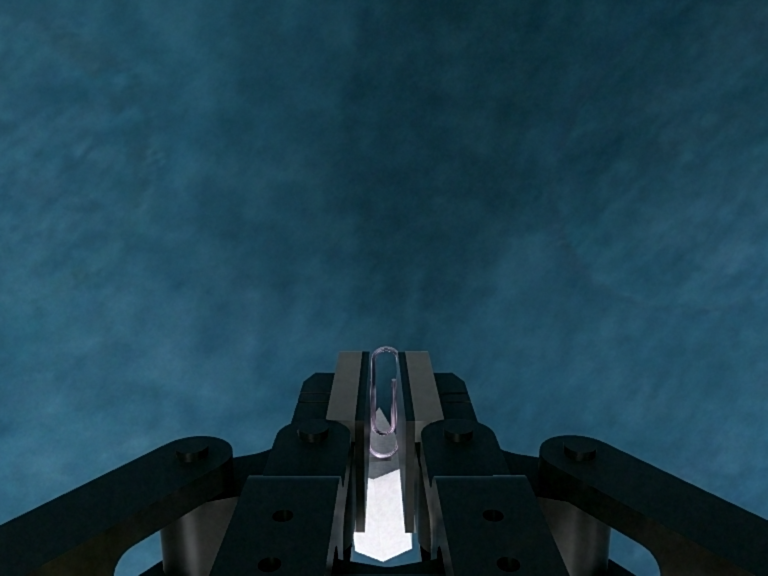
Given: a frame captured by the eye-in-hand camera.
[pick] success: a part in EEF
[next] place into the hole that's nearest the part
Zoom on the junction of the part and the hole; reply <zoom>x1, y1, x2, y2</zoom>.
<zoom>310, 340, 480, 510</zoom>
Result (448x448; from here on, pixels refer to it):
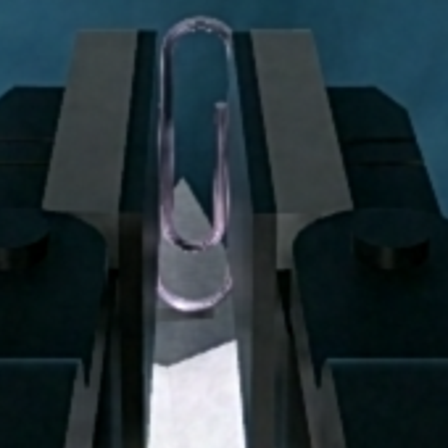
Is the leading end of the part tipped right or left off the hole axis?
left
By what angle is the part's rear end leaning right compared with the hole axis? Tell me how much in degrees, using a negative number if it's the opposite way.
+5.4
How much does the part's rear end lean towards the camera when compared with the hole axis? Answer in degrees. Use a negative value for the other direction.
+0.8
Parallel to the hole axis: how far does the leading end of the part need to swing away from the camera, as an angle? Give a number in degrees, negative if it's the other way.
-0.8
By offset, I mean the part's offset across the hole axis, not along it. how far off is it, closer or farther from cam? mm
closer, 5.0 mm
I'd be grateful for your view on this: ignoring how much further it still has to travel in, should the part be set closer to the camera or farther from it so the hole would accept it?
farther
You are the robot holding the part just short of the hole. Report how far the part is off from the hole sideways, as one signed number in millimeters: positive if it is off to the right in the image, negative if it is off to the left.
+2.1 mm
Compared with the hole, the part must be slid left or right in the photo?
Left
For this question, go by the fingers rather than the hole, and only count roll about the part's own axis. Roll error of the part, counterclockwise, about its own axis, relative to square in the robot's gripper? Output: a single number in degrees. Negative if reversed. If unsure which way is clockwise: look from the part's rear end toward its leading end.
+0.9
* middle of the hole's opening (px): (171,314)
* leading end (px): (193,310)
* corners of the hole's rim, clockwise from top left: (125,310), (217,305), (217,318), (124,323)
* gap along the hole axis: 3.6 mm
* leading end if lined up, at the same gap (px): (167,281)
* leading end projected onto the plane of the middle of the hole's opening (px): (197,344)
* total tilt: 5.4°
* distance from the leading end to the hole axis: 5.4 mm
